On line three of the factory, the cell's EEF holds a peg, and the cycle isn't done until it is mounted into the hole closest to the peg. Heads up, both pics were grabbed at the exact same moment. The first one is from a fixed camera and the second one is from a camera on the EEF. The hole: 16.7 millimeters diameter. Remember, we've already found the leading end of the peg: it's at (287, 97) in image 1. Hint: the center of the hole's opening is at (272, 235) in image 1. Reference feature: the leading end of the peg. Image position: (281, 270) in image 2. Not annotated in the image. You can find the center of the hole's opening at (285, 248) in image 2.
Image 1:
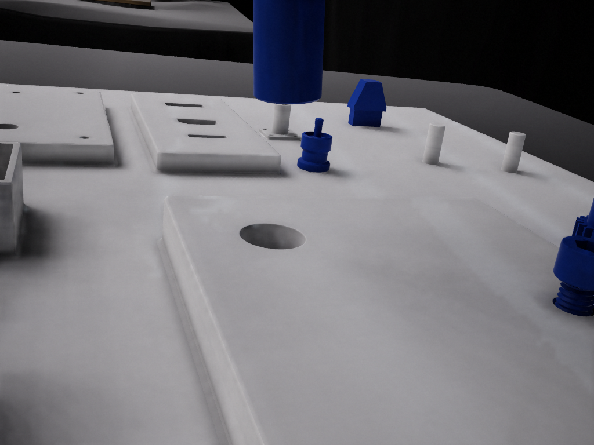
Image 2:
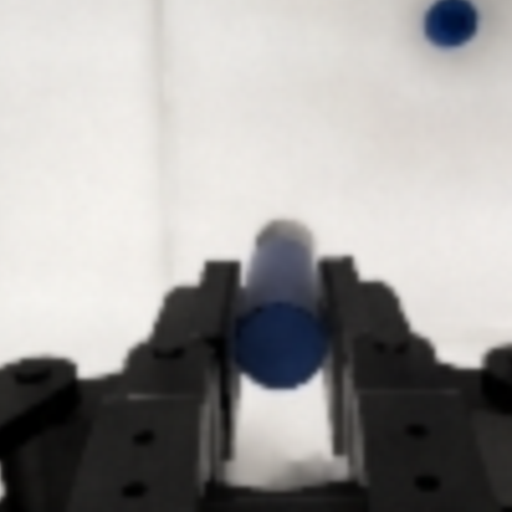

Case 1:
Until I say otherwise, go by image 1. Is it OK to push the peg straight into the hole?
No. Swing the peg's back end 5° to the right and 2° away from the viewer, pivoting on its leading end. Then slide it straight in.
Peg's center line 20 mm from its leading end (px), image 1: (289, 8)
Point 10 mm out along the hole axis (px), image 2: (284, 254)
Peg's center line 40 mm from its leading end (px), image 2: (280, 329)
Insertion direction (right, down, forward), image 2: [0.01, -0.09, 1.00]
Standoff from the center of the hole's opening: 3.53 cm
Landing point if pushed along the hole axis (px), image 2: (283, 248)
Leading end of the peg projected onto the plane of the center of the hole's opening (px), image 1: (272, 234)
